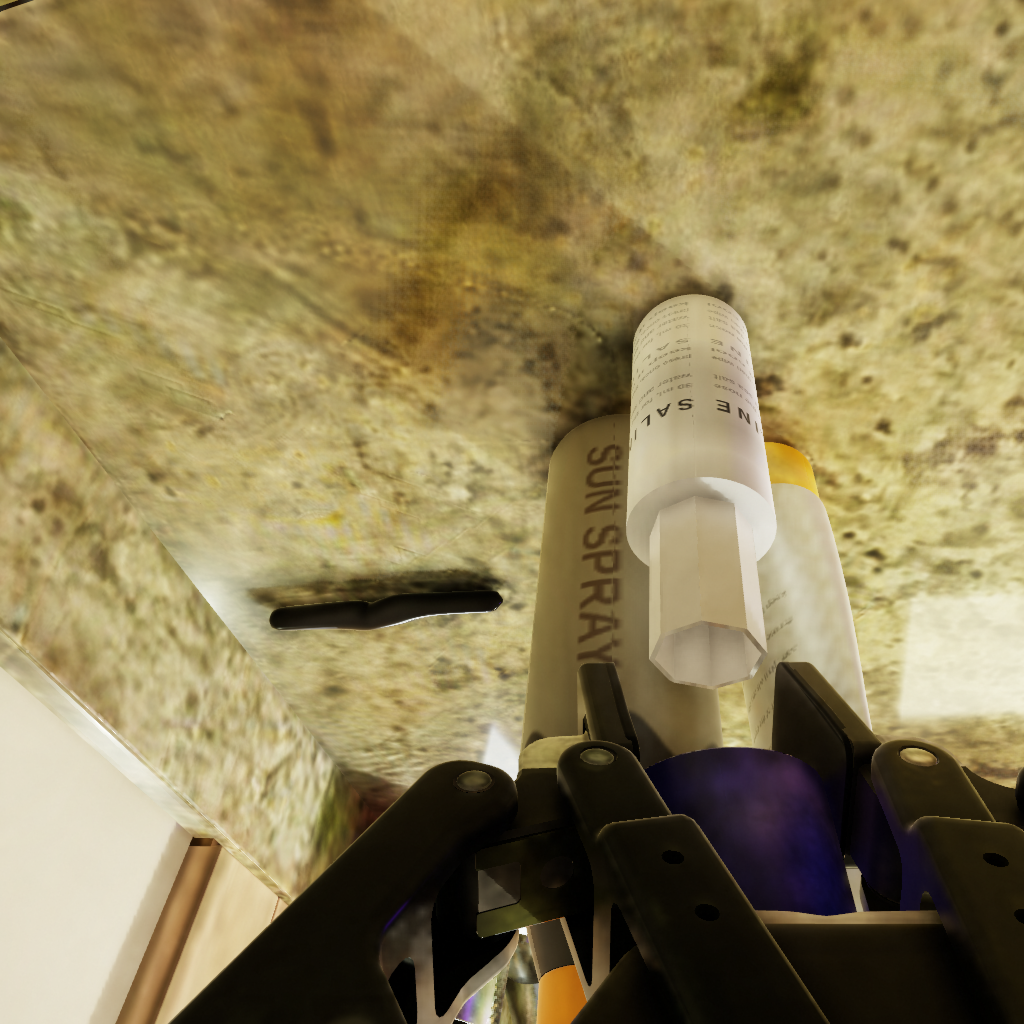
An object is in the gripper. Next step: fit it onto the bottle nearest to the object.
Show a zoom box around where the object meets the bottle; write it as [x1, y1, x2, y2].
[470, 440, 920, 890]
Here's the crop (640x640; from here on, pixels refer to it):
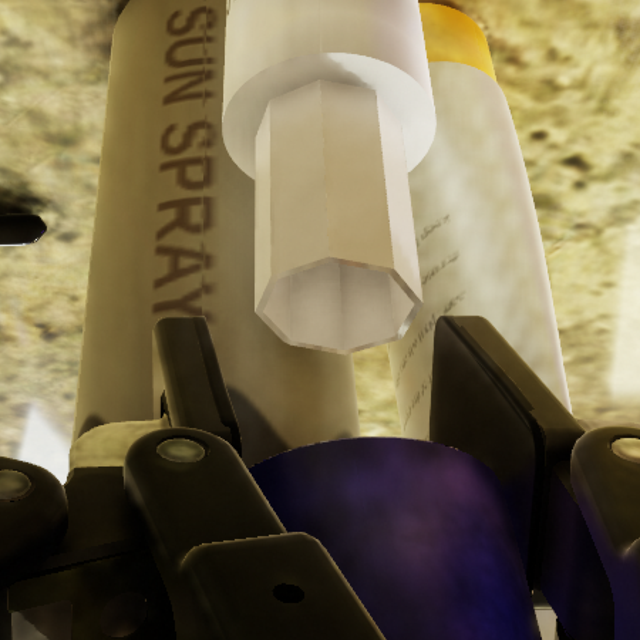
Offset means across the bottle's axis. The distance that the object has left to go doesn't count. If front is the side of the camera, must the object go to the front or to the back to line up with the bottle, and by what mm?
To the back, 1 mm.
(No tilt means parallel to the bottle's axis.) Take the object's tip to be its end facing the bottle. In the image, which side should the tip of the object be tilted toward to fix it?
Right
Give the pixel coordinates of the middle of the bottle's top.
(337, 308)
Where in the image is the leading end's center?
(355, 508)
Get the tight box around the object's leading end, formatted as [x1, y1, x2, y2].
[213, 434, 501, 570]
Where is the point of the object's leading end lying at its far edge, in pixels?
(359, 570)
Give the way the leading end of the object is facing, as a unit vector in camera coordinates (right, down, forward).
[0.02, -0.69, 0.73]
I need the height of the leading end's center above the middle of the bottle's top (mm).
31 mm
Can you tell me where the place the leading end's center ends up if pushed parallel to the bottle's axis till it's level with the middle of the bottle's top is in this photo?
(342, 302)
